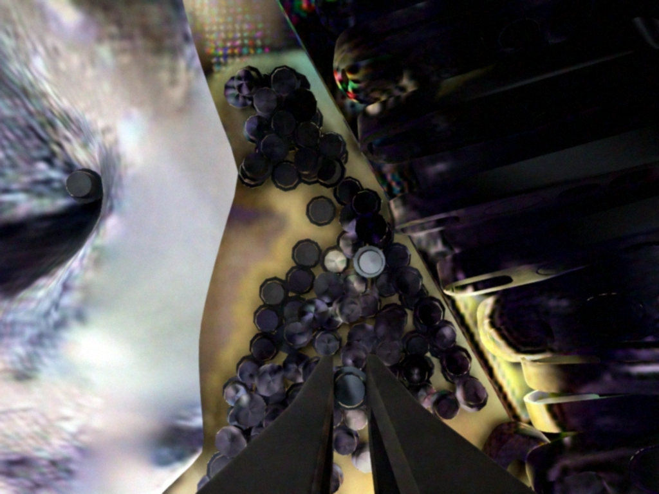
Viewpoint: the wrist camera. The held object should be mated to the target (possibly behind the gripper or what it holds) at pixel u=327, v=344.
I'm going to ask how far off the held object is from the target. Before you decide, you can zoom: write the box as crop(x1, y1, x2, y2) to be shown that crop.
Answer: crop(270, 330, 390, 450)
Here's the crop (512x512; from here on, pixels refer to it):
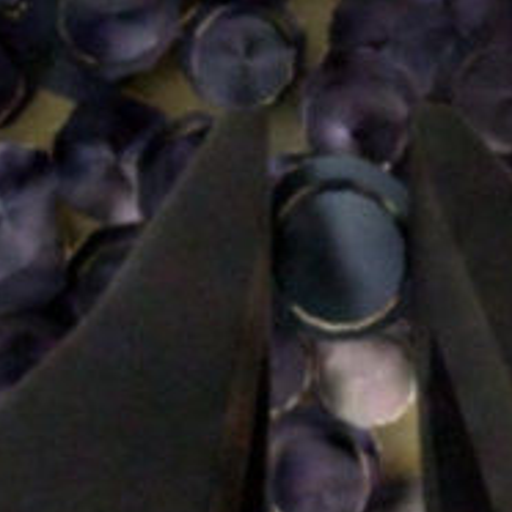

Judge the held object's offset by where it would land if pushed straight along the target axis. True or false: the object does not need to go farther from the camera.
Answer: True

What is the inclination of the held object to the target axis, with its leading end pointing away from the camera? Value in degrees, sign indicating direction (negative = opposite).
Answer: 13.2

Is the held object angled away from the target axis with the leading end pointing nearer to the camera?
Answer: No

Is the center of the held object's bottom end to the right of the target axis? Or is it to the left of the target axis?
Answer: Right

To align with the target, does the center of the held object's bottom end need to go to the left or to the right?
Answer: Left

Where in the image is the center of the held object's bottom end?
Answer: (338,244)

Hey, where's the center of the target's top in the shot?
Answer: (243,61)

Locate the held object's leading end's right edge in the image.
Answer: (425,229)

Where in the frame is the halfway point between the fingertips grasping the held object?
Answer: (339,175)

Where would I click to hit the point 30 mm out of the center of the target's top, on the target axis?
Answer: (255,177)

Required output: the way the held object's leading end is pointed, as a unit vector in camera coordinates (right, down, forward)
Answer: [0.01, 0.19, 0.98]

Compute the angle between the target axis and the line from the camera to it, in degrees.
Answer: 17.0

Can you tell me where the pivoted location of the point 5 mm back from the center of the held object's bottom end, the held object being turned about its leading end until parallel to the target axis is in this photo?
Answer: (344,273)
